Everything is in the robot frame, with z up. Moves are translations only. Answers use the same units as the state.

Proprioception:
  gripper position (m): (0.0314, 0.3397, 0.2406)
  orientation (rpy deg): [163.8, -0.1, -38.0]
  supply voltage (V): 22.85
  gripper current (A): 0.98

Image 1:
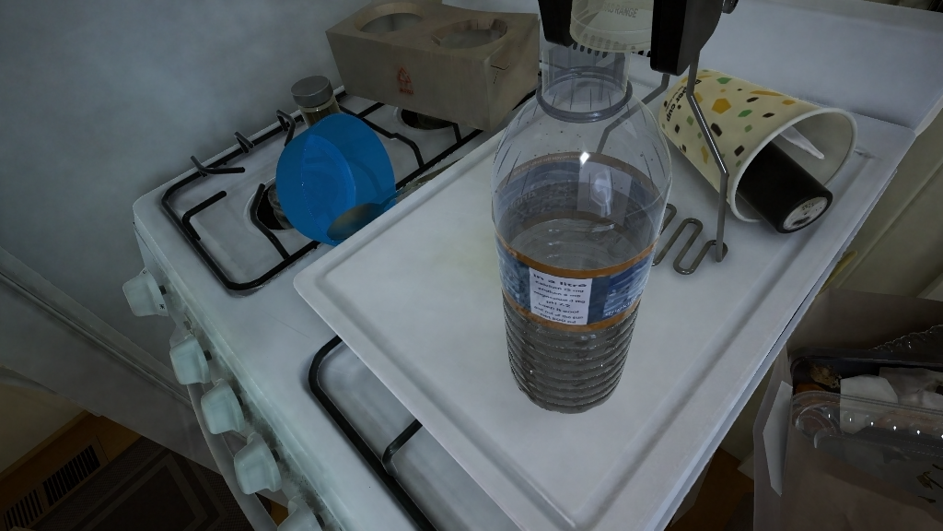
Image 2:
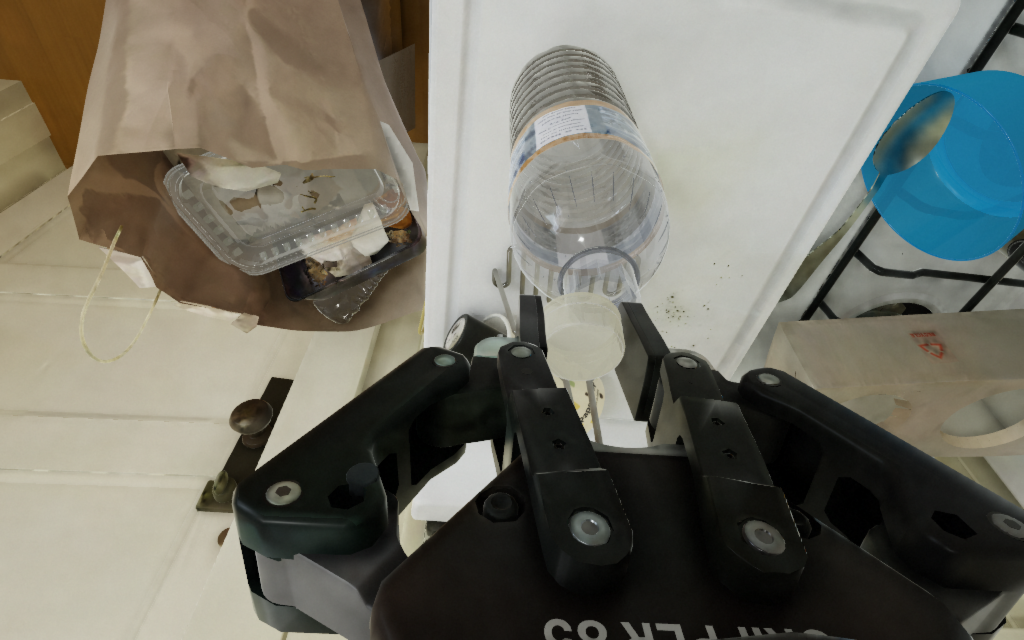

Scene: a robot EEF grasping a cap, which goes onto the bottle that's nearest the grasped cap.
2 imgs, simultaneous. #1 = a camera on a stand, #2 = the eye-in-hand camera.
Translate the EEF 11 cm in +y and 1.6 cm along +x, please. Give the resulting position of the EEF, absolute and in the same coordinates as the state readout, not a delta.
(0.0474, 0.4497, 0.2406)
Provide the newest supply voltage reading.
22.85 V
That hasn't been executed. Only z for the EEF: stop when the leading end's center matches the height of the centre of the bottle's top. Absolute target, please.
(0.0314, 0.3397, 0.2337)
